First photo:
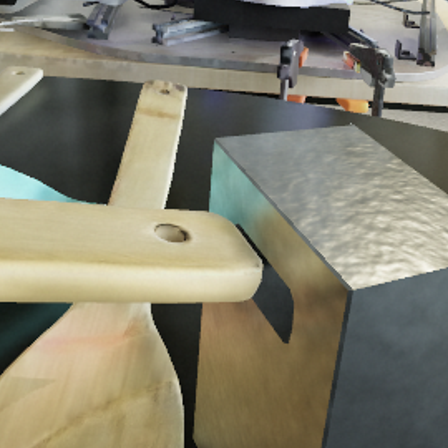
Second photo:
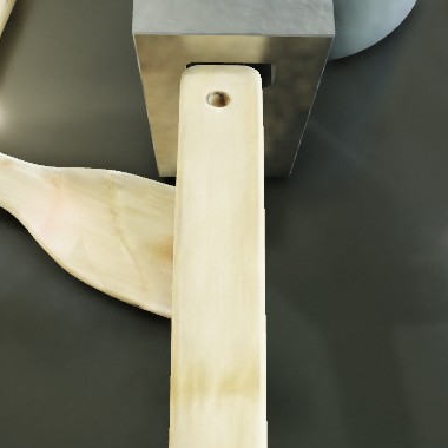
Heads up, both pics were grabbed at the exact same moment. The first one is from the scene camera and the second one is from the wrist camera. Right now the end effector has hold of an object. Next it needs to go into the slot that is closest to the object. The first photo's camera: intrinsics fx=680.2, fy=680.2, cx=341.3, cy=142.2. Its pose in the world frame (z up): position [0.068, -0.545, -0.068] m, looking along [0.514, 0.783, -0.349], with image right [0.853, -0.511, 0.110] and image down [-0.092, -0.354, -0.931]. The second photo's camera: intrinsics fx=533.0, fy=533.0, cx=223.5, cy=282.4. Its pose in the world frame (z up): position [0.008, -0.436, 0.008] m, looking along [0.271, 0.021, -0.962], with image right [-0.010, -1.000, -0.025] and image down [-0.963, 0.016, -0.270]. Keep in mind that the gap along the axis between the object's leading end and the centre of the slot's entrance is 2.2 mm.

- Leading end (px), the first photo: [246, 254]
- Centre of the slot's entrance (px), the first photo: [259, 280]
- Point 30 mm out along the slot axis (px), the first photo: [112, 311]
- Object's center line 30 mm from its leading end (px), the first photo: [98, 254]
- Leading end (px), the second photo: [221, 71]
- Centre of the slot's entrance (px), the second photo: [229, 75]
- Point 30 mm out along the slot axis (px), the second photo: [230, 155]
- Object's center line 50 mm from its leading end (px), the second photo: [220, 195]
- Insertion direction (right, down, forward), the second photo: [-0.01, -0.96, 0.27]
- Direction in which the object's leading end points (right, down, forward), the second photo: [0.00, -0.89, 0.45]
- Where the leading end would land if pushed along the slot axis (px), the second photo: [221, 65]
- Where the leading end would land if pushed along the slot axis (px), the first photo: [255, 252]
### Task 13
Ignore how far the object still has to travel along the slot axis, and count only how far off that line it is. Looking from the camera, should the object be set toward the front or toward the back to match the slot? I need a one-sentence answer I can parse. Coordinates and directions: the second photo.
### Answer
It should be set toward the back.
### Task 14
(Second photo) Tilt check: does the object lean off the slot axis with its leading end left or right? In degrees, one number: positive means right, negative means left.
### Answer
+1
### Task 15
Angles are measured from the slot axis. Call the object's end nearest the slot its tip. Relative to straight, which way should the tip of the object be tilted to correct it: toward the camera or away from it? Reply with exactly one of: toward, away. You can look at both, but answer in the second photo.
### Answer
toward
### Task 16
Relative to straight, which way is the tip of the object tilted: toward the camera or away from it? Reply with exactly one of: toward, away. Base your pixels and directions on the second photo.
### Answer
away
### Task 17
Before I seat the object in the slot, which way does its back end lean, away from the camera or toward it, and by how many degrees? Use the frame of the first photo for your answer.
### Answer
Toward the camera, by 6 degrees.
